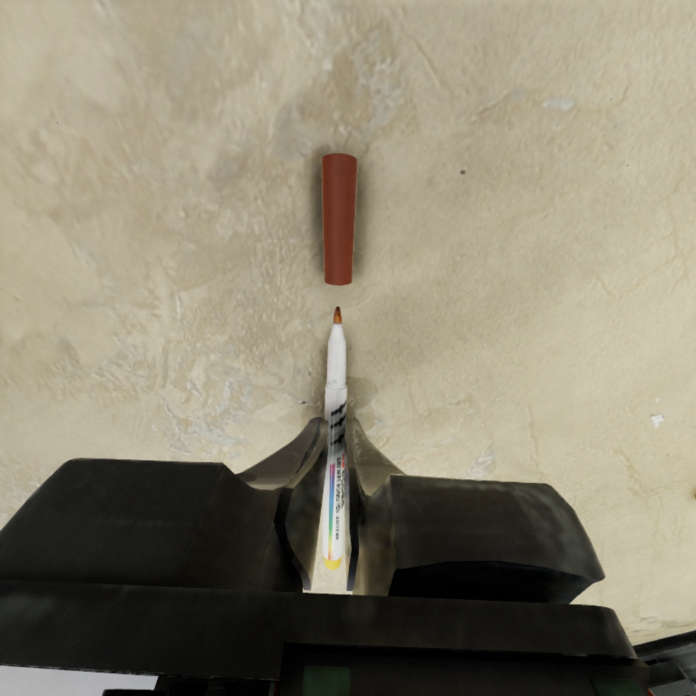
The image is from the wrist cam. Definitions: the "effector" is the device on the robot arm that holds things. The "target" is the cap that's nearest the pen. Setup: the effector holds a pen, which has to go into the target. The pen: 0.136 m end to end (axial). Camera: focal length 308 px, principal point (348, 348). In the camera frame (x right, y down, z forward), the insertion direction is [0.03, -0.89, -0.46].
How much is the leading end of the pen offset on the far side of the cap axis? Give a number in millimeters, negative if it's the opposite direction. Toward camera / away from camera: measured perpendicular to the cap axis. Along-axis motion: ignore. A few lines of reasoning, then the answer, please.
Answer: Leading end at (337, 306), cap at (338, 281)
Gap along the axis ≈ 12.9 mm
Pushed straight in, it lands at (338, 276)
Its miss has a component of 5.6 px away from the camera
Scale that way ≈ 0.65 px/mm
Offset = 5.6 / 0.65 = 8.6 mm
Answer: 8.6

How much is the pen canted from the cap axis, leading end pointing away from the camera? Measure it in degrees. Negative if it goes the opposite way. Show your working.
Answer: Leading end at (337, 306)
50 mm back along its center line: (335, 413)
If it were straight, that would be at (336, 400)
The difference has a component of 15.6 px towards the camera
At about 1.29 px/mm, that's 15.6 / 1.29 = 12.1 mm
Its rear end leans asin(12.1 / 50) = 14° that way, so its leading end points away from the camera
Answer: 14

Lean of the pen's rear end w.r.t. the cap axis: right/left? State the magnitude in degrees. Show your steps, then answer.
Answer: Leading end at (337, 306)
50 mm back along its center line: (335, 413)
If it were straight, that would be at (336, 400)
The difference has a component of 1.0 px left
At about 2.06 px/mm, that's 1.0 / 2.06 = 0.5 mm
Its rear end leans asin(0.5 / 50) = 1° that way, so its leading end points right
Answer: 1 deg left
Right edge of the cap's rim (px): (350, 281)
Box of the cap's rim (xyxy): [326, 278, 350, 284]
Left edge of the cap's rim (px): (326, 281)
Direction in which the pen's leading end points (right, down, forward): [0.03, -0.97, -0.23]
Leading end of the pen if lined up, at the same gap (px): (337, 313)
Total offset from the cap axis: 8.5 mm
